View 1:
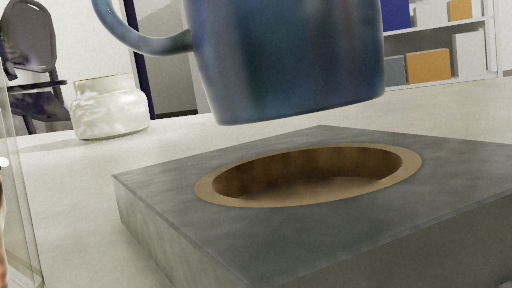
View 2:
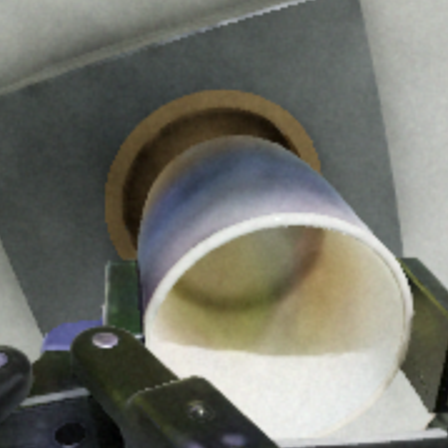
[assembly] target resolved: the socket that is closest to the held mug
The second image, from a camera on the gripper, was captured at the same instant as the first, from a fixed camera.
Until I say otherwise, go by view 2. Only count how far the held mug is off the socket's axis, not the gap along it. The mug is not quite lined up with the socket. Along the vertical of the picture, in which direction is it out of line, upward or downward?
Upward

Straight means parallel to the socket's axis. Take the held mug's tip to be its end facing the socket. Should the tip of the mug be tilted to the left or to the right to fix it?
The tip should be tilted to the left.

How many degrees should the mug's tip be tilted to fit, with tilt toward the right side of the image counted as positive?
-5°

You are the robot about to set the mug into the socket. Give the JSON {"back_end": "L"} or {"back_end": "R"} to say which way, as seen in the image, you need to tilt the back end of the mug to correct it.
{"back_end": "R"}
